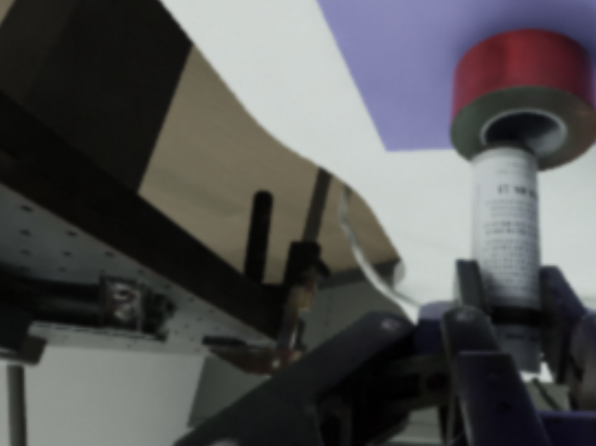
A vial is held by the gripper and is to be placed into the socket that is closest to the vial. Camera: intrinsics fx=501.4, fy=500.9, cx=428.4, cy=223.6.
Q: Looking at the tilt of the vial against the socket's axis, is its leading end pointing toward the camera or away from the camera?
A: Toward

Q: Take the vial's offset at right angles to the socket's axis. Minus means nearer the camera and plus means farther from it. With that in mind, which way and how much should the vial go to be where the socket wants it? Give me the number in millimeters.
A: -9 mm

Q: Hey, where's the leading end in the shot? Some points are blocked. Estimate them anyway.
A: (503, 155)

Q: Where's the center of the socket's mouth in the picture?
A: (523, 136)

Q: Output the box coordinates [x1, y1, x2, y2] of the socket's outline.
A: [484, 112, 562, 156]

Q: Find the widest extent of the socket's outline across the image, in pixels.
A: 78

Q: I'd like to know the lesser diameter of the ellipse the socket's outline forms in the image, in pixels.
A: 44

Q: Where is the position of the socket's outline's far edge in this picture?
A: (522, 157)

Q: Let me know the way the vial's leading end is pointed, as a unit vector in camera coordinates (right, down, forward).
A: [0.05, -0.93, 0.37]

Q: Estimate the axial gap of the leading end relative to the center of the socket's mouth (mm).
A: 2

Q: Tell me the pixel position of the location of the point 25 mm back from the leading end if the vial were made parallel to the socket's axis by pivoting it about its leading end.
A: (503, 216)

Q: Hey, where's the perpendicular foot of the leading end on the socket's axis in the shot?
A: (523, 140)

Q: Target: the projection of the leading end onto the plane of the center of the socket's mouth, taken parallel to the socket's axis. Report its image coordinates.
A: (503, 151)

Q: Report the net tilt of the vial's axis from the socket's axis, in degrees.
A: 4

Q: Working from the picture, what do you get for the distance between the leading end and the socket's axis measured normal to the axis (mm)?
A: 12
